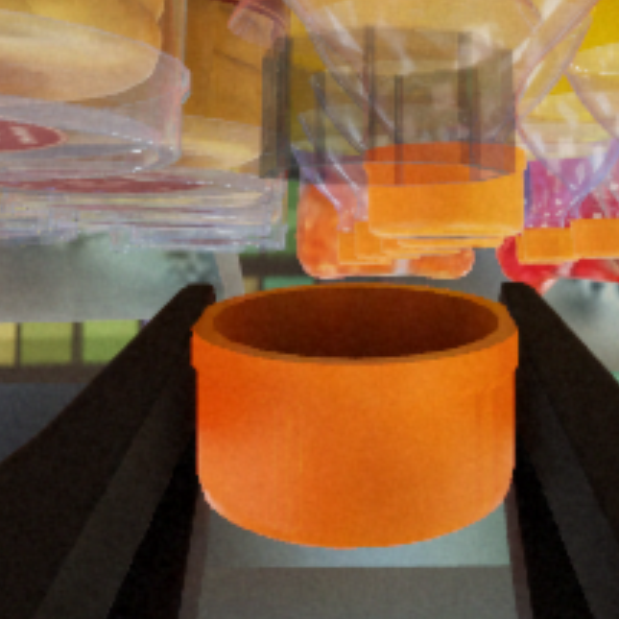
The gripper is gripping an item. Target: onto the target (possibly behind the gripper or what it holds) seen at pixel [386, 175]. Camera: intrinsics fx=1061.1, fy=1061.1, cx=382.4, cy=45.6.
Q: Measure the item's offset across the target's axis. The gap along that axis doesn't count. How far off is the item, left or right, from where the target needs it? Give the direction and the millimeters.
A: 3 mm left

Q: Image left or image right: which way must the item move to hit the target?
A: Image right

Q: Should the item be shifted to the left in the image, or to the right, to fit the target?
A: It should be shifted to the right.

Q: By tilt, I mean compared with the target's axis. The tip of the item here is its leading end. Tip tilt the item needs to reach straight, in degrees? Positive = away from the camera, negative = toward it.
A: +12°
